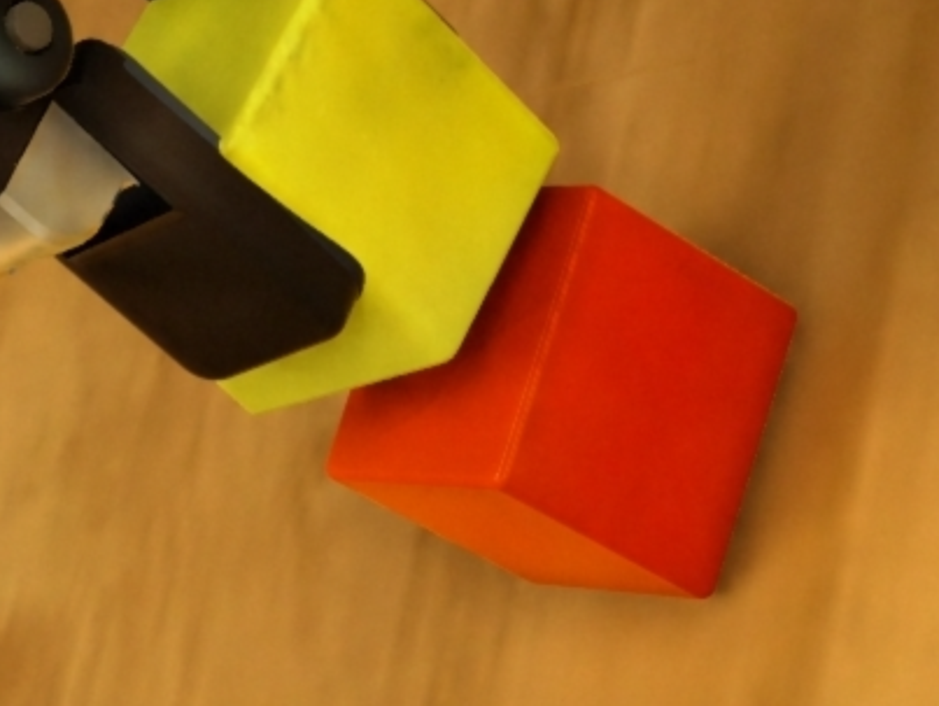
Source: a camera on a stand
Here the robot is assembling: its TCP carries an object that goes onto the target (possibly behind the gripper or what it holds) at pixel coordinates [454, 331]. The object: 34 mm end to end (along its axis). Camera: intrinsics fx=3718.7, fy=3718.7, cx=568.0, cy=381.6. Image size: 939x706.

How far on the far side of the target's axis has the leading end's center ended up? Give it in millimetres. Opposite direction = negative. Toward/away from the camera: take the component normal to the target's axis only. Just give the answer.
2.8
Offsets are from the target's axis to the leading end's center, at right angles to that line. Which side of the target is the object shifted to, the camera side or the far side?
The far side, 2.8 mm.
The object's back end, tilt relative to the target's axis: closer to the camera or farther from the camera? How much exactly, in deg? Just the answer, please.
5.9° farther
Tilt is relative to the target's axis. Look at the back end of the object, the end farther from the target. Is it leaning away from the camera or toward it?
Away
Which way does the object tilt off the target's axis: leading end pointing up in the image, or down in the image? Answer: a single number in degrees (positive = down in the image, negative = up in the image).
12.7
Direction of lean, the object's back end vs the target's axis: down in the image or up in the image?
up
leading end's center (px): [406, 281]
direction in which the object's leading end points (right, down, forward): [0.60, 0.59, 0.54]
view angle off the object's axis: 60.2°
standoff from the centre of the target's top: 6.3 mm
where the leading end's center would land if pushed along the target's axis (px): [449, 305]
